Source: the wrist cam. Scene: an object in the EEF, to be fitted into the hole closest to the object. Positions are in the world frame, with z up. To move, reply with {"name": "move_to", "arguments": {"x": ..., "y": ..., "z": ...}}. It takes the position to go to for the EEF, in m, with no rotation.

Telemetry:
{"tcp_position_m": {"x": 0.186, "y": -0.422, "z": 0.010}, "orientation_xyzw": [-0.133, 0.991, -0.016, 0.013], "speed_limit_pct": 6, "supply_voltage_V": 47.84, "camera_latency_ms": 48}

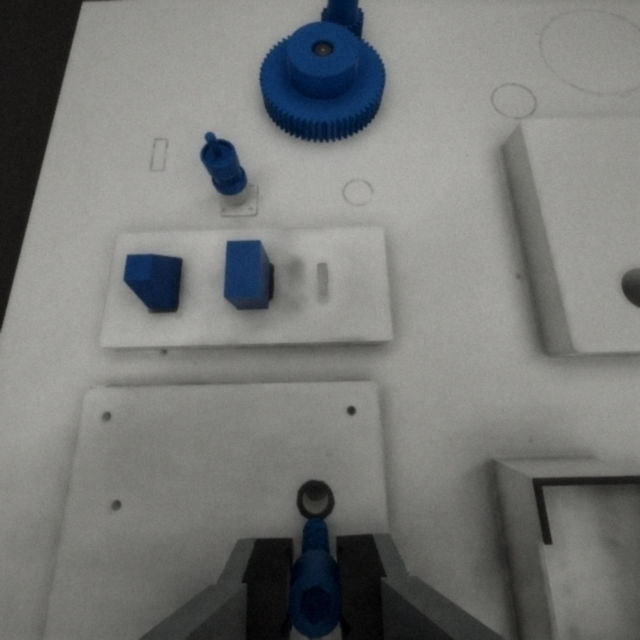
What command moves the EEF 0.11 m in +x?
{"name": "move_to", "arguments": {"x": 0.296, "y": -0.422, "z": 0.010}}
